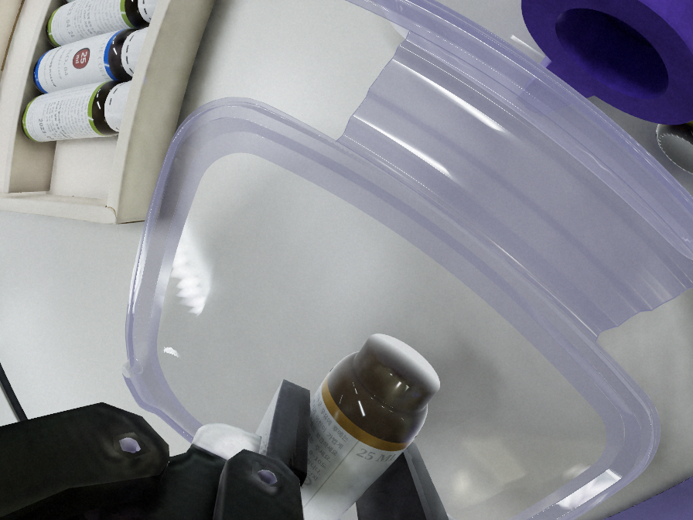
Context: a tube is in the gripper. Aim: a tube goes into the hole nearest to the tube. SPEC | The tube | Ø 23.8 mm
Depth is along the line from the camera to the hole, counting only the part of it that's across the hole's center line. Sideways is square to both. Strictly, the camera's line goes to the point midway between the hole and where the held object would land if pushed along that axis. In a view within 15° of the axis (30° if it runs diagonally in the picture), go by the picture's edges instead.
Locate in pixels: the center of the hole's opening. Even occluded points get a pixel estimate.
[611, 55]

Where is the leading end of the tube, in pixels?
[404, 362]

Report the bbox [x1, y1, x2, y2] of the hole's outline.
[555, 8, 668, 99]

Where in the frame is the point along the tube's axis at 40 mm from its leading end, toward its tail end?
[317, 475]

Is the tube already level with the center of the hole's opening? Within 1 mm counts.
No

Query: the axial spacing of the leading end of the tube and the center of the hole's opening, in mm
77.3 mm

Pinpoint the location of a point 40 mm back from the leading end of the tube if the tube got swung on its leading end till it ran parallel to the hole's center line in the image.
[315, 483]

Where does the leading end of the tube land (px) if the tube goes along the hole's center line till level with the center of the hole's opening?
[607, 63]

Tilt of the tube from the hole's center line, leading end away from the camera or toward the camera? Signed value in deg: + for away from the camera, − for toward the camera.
-5

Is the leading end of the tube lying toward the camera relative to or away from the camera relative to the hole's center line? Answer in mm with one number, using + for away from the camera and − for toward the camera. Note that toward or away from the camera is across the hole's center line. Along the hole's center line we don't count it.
3.2

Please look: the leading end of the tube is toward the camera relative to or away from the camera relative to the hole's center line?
Away

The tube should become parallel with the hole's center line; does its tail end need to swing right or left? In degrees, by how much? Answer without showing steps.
Right, 1 deg
